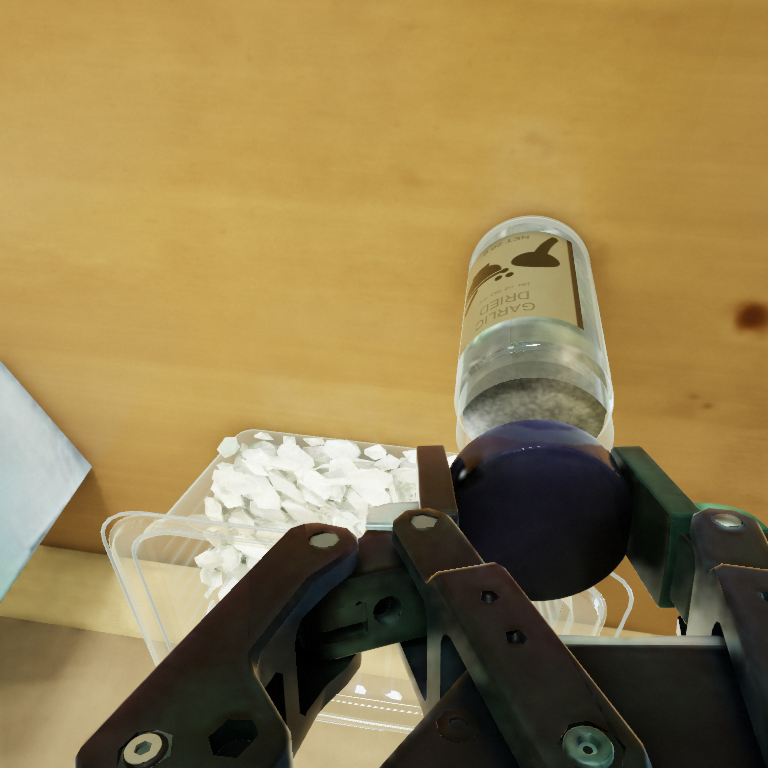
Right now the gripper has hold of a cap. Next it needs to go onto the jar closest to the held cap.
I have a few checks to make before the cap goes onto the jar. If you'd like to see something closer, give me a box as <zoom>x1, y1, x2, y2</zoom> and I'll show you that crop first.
<zoom>380, 340, 700, 660</zoom>
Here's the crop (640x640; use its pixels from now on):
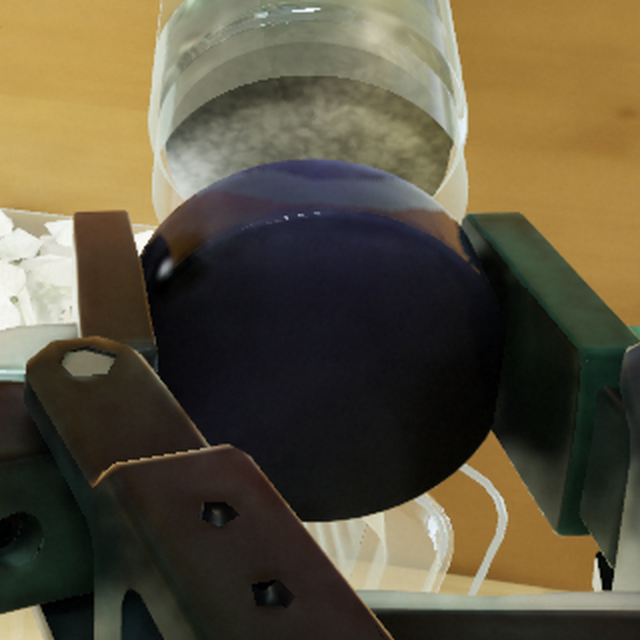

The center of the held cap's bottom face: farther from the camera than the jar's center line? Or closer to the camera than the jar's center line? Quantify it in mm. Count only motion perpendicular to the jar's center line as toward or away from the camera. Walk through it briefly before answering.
Leading end at (302, 315), jar at (305, 154)
Gap along the axis ≈ 19.2 mm
Pushed straight on, it lands at (300, 210)
Its miss has a component of 55.8 px farther from the camera
Scale that way ≈ 5.53 px/mm
Offset = 55.8 / 5.53 = 10.1 mm
Answer: 10.1 mm farther

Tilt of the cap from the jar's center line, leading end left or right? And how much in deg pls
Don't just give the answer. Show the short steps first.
Leading end at (302, 315)
10 mm back along its center line: (313, 363)
If it were straight, that would be at (304, 378)
The difference has a component of 9.6 px right
At about 8.6 px/mm, that's 9.6 / 8.6 = 1.1 mm
Its tail end leans asin(1.1 / 10) = 6° that way, so its leading end points left
Answer: 6° left

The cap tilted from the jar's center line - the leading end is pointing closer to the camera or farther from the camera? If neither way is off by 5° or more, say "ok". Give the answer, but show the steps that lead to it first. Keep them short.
If it were straight, the cap would be seen about 48° from end-on
It's seen about 35° from end-on
Its tail end leans 48 - 35 = 13° closer to the camera, so its leading end points farther from the camera
Answer: Farther

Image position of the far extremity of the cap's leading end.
(311, 456)

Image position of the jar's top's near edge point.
(302, 41)

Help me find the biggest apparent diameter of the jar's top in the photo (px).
286

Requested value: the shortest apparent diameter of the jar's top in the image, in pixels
210

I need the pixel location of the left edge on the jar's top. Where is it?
(165, 156)

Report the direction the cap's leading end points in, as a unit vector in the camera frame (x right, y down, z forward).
[0.08, -0.41, 0.91]
